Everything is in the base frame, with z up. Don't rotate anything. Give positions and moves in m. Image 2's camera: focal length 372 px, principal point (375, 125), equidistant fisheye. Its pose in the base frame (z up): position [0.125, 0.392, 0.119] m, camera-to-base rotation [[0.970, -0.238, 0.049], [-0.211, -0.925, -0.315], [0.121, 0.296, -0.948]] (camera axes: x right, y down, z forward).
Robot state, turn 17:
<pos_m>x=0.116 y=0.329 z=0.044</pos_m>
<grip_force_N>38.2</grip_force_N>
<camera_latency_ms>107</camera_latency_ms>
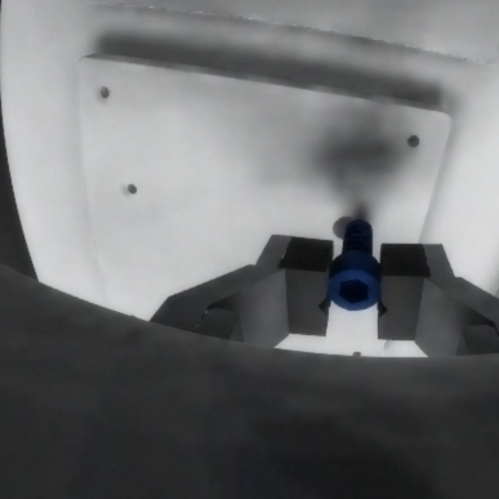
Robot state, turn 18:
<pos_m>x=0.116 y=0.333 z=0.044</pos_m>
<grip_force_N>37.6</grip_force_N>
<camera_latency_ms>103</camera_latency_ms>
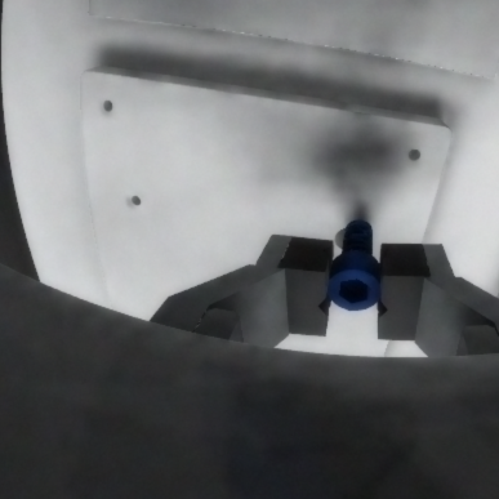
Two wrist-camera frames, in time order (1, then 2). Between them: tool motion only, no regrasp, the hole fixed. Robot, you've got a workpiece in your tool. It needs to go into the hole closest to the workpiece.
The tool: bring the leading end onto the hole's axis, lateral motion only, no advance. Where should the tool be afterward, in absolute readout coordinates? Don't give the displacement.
x=0.112 y=0.329 z=0.044
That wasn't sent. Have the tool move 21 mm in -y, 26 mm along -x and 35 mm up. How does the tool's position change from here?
x=-0.026 y=-0.021 z=0.035
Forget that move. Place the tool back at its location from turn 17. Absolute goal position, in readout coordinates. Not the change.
x=0.116 y=0.329 z=0.044
